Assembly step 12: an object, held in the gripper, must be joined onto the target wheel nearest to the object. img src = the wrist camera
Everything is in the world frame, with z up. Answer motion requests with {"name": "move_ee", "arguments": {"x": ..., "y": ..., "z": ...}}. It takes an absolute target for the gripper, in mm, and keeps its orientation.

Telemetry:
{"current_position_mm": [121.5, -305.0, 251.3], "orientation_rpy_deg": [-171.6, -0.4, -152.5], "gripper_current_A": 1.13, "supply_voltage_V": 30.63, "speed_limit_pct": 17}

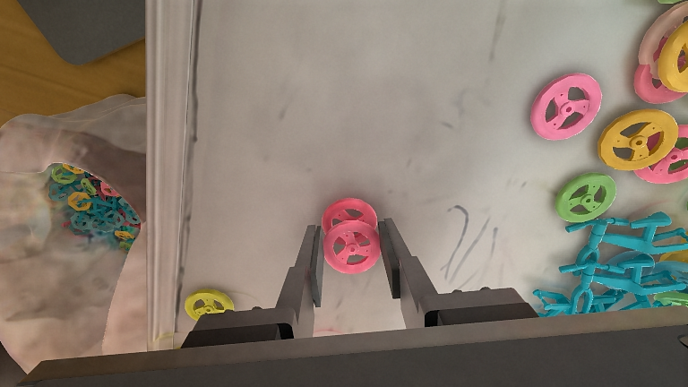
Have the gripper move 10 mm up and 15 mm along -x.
{"name": "move_ee", "arguments": {"x": 106.5, "y": -305.0, "z": 261.3}}
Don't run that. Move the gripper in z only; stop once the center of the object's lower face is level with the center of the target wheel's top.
{"name": "move_ee", "arguments": {"x": 121.5, "y": -305.0, "z": 240.6}}
